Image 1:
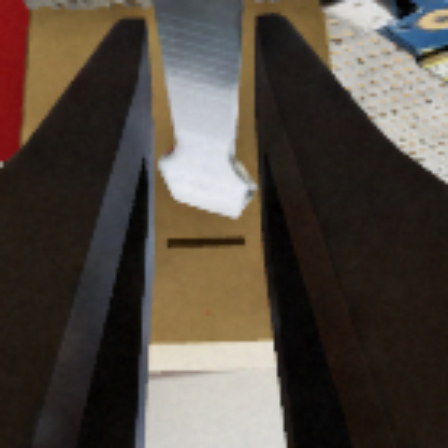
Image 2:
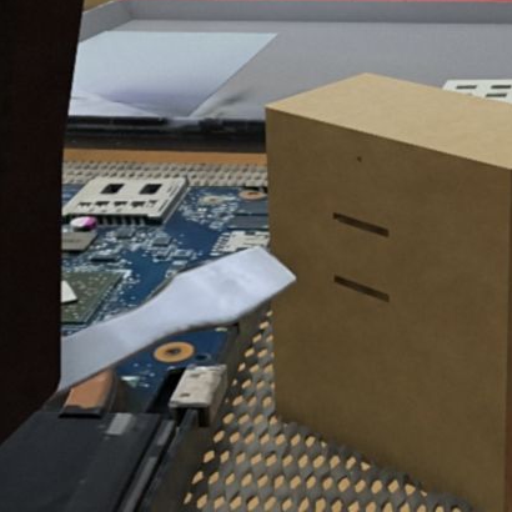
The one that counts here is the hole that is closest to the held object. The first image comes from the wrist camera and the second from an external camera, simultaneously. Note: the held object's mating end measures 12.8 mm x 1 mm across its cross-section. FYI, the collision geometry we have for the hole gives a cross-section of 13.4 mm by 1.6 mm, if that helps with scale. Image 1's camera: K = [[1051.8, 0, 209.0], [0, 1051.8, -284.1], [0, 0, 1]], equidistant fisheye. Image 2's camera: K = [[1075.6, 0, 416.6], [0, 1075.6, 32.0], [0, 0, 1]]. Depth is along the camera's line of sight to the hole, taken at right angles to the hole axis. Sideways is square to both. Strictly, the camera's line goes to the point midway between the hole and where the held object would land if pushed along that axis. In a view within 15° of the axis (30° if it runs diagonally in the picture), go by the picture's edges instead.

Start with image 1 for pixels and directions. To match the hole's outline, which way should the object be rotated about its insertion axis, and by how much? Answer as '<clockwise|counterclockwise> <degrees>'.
counterclockwise 18

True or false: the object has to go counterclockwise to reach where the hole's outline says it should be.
True.

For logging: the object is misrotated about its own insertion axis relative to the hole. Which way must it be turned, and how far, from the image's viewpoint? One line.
counterclockwise 18 degrees

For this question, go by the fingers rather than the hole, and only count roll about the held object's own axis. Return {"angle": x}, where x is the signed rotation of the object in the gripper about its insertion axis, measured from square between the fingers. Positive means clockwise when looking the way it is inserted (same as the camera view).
{"angle": 18}

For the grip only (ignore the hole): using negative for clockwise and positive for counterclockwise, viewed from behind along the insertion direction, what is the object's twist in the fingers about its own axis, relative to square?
-18°
